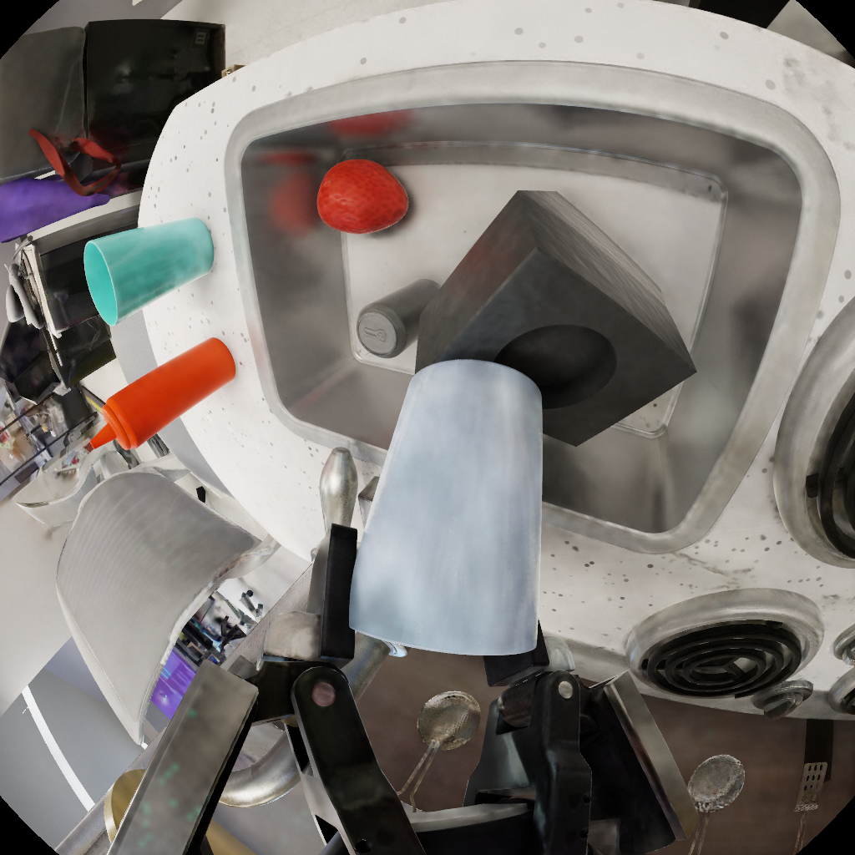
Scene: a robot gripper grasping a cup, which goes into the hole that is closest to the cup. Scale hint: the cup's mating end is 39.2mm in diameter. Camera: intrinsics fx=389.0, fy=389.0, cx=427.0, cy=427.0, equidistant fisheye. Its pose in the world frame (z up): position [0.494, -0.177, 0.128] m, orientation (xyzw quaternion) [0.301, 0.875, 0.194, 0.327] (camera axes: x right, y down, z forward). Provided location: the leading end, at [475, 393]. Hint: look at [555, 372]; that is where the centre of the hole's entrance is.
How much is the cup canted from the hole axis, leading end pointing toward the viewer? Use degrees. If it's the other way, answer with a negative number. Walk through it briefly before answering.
If it were straight, the cup would be seen about 53° from end-on
It's seen about 62° from end-on
Its rear end leans 62 - 53 = 9° away from the viewer, so its leading end points toward the viewer
So: 9
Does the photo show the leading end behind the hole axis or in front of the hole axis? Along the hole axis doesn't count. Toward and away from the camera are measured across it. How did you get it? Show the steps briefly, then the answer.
Leading end at [475, 393], hole at [555, 372]
Gap along the axis ≈ 13.1 mm
Pushed straight in, it lands at [474, 359]
Its miss has a component of 21.4 px toward the viewer
Scale that way ≈ 2.11 px/mm
Offset = 21.4 / 2.11 = 10.1 mm
So: In front
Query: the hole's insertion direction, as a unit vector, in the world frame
[0.00, -0.52, -0.85]
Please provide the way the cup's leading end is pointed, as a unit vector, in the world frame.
[-0.20, -0.53, -0.82]
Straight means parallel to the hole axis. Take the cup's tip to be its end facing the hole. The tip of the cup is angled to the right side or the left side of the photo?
It is angled to the right side.
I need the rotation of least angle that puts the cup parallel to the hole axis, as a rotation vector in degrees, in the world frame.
[1, -10, 6]
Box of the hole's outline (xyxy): [491, 324, 616, 408]
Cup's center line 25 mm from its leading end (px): [465, 479]
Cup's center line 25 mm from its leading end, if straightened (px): [477, 474]
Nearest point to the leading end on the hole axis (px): [561, 405]
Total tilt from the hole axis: 12°
